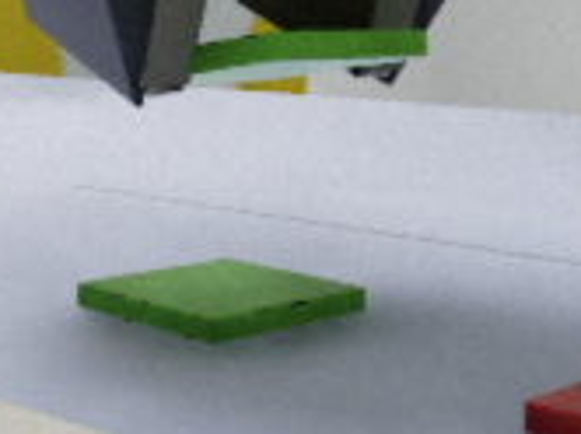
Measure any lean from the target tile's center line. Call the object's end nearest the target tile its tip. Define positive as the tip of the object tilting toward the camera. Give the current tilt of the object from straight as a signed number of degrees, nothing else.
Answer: 6.5
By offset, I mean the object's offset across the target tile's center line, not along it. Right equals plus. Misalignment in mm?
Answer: 5.6 mm
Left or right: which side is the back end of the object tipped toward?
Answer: Left
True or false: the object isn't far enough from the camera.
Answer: True
